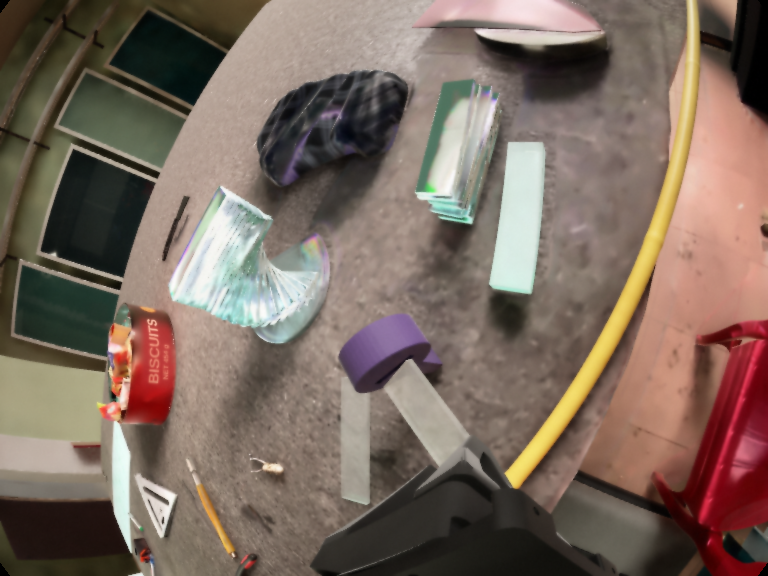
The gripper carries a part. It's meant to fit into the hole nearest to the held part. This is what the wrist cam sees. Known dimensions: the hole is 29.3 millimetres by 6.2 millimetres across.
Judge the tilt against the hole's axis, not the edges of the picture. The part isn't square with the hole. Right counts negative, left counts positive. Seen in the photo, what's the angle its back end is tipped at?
-3°
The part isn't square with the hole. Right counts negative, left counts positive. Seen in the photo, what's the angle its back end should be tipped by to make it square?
3°
